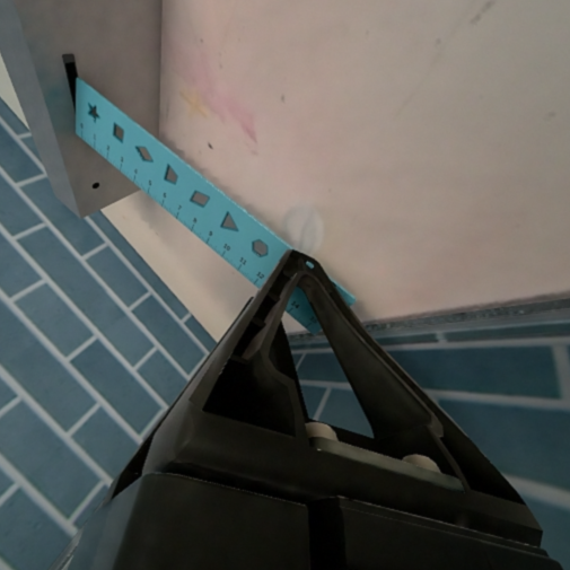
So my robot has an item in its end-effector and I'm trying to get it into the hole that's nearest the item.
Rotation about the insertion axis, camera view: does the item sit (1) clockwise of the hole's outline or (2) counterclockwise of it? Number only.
1

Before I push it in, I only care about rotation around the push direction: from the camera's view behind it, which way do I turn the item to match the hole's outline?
Counterclockwise

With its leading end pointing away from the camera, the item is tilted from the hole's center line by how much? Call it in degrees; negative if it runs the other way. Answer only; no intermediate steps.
-1.1

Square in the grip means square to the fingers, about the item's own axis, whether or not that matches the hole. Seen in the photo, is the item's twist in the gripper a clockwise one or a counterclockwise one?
It's a counterclockwise twist.

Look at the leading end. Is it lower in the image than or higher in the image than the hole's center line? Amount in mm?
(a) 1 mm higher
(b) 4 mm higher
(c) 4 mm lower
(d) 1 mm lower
c

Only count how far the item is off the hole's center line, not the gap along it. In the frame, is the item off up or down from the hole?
down

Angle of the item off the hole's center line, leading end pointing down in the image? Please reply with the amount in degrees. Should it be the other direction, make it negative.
-0.8

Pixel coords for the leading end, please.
(77, 107)

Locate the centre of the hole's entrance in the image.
(77, 97)

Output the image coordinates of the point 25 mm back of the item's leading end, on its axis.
(111, 134)

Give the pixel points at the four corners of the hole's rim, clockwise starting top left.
(64, 63), (74, 62), (87, 125), (79, 127)

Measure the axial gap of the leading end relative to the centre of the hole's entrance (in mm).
1

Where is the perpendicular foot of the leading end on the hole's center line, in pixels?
(79, 98)

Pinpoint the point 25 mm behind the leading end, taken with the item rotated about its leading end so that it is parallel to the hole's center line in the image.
(110, 133)
